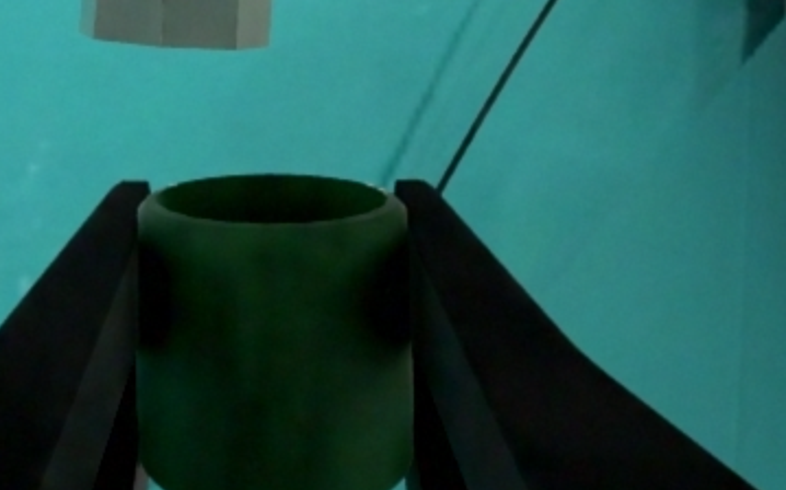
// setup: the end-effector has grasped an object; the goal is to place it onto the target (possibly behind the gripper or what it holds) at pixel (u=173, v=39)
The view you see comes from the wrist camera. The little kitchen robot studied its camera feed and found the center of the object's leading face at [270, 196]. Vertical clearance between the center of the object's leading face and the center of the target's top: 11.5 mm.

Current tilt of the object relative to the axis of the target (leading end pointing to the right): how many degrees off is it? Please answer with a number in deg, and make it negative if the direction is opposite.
-4

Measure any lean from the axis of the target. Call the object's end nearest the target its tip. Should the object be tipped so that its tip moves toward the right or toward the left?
Its tip should move toward the right.

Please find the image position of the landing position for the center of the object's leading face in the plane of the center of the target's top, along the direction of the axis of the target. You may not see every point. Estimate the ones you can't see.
[279, 58]

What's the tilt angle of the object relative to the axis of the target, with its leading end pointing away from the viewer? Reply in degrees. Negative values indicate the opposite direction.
0

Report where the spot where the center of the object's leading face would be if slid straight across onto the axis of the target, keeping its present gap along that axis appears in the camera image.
[165, 163]

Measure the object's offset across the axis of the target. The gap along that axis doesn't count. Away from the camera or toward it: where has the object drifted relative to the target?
Toward it

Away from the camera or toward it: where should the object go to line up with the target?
Away from it

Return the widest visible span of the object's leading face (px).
271

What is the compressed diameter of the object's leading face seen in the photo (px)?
59

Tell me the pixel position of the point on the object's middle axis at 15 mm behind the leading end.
[273, 378]

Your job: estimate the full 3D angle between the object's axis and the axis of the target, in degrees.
4
